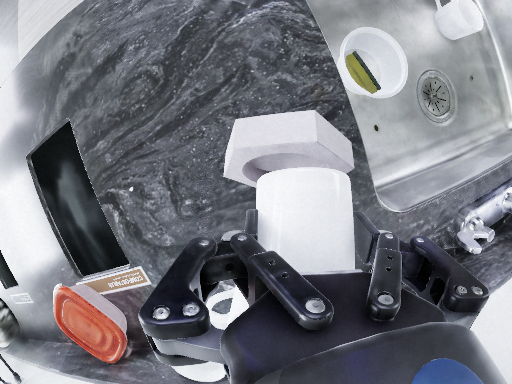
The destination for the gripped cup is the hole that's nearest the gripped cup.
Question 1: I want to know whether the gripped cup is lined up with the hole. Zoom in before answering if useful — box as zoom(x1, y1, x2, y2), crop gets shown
zoom(220, 70, 470, 320)
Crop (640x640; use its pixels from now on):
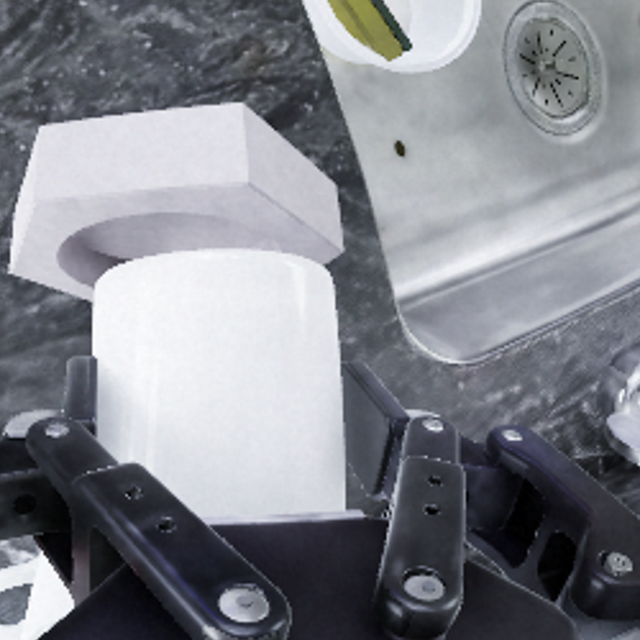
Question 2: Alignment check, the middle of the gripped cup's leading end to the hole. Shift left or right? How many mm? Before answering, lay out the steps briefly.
Leading end at x=213, y=280, hole at x=169, y=263
Gap along the axis ≈ 10.7 mm
Pushed straight in, it lands at x=212, y=245
Its miss has a component of 43.1 px right
Scale that way ≈ 3.37 px/mm
Offset = 43.1 / 3.37 = 12.8 mm
=> 12.8 mm left
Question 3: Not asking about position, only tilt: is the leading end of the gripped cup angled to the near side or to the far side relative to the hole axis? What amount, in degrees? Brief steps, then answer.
If it were straight, the gripped cup would be seen about 70° from end-on
It's seen about 76° from end-on
Its back end leans 76 - 70 = 6° to the far side, so its leading end points to the near side
=> 6 degrees to the near side
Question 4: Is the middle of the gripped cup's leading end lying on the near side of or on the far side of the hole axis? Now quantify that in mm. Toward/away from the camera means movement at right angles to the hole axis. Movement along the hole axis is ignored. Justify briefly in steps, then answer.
Leading end at x=213, y=280, hole at x=169, y=263
Gap along the axis ≈ 10.7 mm
Pushed straight in, it lands at x=212, y=245
Its miss has a component of 17.1 px to the near side
Scale that way ≈ 1.31 px/mm
Offset = 17.1 / 1.31 = 13.1 mm
=> 13.1 mm to the near side
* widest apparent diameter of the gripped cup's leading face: 233 px
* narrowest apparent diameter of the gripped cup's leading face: 58 px
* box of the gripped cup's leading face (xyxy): [96, 246, 329, 304]
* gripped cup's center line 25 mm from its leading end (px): x=215, y=370
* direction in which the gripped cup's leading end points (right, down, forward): [0.01, -0.98, 0.19]
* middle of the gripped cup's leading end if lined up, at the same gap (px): x=169, y=296
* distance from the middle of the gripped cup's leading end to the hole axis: 18.3 mm
